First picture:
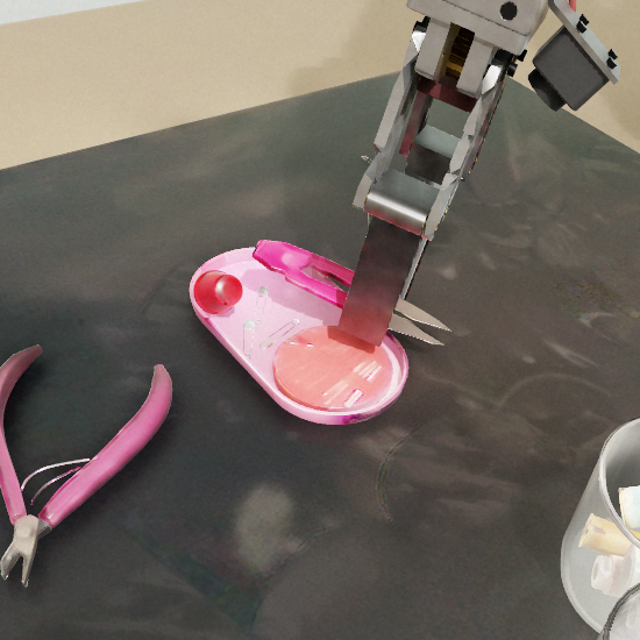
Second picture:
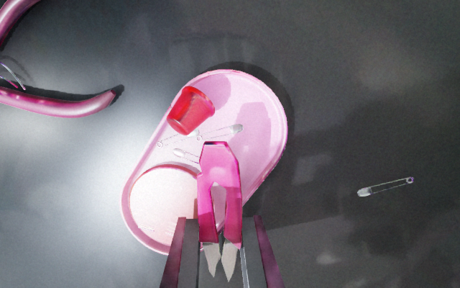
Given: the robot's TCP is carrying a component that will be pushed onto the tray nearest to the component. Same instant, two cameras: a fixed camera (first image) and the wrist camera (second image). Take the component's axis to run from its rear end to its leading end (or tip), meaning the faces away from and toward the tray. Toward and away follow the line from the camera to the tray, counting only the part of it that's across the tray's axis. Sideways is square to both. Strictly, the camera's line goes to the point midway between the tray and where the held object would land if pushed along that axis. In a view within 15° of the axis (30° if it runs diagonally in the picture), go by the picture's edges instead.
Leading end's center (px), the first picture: (351, 294)
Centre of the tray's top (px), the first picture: (296, 322)
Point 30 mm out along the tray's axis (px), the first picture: (297, 270)
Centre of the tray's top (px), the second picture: (196, 173)
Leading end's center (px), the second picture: (221, 219)
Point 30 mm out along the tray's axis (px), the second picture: (180, 197)
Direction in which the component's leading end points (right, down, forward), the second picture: [0.18, -0.47, 0.87]
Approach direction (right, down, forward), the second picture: [0.13, -0.27, 0.95]
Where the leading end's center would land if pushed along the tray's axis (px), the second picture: (224, 208)
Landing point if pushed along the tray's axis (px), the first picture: (350, 313)

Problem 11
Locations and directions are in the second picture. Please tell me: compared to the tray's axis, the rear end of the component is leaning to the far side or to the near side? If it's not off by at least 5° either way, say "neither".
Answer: Far side

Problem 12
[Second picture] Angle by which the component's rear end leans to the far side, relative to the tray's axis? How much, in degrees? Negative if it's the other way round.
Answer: 12

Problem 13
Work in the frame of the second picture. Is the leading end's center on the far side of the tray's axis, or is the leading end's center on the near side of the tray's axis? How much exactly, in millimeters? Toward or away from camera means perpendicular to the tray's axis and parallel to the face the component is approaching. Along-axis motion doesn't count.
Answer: Far side, 12.9 mm

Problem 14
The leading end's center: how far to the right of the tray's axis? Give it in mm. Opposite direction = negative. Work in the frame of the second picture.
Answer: 22.8

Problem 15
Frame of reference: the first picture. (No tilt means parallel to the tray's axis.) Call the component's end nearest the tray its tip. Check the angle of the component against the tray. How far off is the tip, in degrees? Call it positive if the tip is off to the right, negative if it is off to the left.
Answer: -11°

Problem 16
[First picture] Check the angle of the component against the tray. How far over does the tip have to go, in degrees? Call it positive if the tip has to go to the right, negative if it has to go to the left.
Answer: +11°
